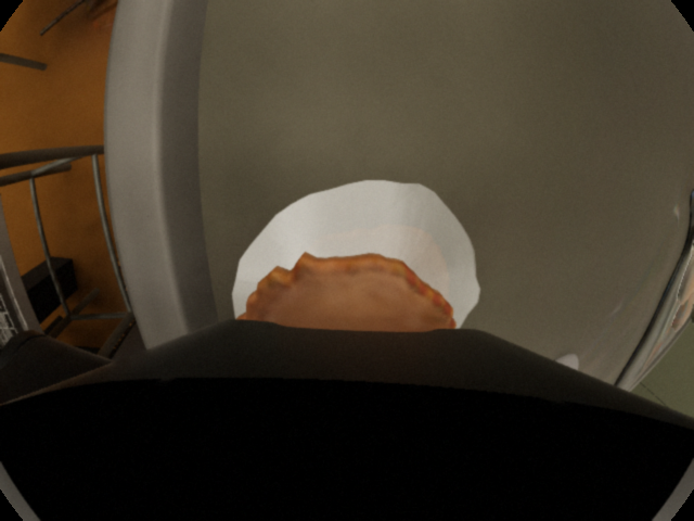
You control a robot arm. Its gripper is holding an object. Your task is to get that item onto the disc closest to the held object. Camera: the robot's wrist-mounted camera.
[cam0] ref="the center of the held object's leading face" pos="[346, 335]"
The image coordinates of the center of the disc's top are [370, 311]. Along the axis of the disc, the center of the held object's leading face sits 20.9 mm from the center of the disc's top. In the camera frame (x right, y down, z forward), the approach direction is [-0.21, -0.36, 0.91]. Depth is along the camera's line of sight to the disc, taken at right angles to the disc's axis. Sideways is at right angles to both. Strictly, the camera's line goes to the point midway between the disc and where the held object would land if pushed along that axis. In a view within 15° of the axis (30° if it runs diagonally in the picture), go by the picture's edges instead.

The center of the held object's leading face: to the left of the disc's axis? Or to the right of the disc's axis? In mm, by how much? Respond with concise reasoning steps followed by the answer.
Leading end at [346, 335], disc at [370, 311]
Gap along the axis ≈ 20.9 mm
Pushed straight on, it lands at [338, 311]
Its miss has a component of 29.3 px left
Scale that way ≈ 1.97 px/mm
Offset = 29.3 / 1.97 = 14.9 mm
Final answer: 14.9 mm left
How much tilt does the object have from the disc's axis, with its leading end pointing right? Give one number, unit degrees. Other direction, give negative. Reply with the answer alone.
18
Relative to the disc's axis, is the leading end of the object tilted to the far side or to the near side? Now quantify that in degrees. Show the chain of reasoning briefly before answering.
Leading end at [346, 335]
10 mm back along its center line: [346, 354]
If it were straight, that would be at [351, 349]
The difference has a component of 3.2 px to the far side
At about 1.8 px/mm, that's 3.2 / 1.8 = 1.8 mm
Its rear end leans asin(1.8 / 10) = 10° that way, so its leading end points to the near side
Final answer: 10° to the near side
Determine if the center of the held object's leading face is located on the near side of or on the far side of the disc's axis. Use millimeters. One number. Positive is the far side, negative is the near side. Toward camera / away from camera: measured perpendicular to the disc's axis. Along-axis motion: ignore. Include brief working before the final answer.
Leading end at [346, 335], disc at [370, 311]
Gap along the axis ≈ 20.9 mm
Pushed straight on, it lands at [338, 311]
Its miss has a component of 13.5 px to the near side
Scale that way ≈ 1.62 px/mm
Offset = 13.5 / 1.62 = 8.3 mm
Final answer: -8.3
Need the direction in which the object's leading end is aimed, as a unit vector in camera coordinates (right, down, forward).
[0.03, -0.61, 0.79]
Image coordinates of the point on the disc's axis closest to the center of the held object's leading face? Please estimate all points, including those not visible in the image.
[383, 335]
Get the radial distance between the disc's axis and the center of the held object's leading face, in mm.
17.0
